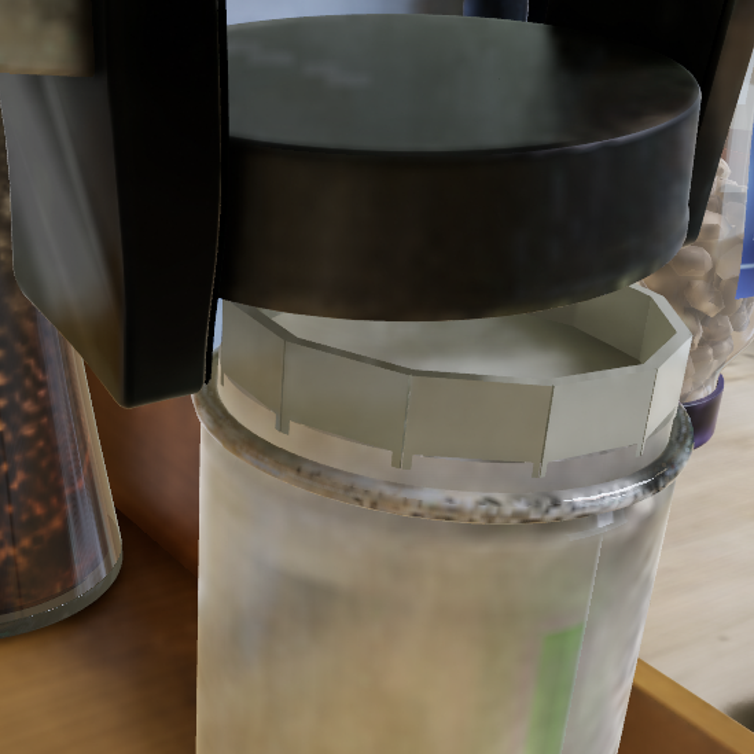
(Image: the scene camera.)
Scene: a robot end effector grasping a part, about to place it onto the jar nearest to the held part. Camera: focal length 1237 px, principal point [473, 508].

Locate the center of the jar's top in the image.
[458, 295]
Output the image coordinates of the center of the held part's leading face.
[403, 210]
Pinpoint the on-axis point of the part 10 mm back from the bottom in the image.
[402, 95]
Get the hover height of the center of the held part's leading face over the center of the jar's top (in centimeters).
0.81
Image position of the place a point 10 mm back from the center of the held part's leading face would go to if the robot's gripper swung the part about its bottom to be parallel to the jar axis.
[414, 94]
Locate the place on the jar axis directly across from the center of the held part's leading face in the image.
[468, 211]
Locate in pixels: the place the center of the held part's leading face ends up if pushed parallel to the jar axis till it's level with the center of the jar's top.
[395, 297]
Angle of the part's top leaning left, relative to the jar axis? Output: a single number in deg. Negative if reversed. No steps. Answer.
+6
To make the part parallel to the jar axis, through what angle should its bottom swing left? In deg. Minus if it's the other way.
+6
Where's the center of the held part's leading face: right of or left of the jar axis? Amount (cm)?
0.58 cm left
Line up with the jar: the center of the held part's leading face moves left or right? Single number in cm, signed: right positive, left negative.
+0.58
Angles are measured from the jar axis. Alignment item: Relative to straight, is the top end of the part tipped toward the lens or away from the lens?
The top end is tipped 5° toward the lens.
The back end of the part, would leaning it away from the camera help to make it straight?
Yes
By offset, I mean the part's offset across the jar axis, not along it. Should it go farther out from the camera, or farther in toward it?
Farther out from the camera, 2.6 mm.
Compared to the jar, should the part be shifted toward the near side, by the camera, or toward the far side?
Toward the far side, 2.6 mm.
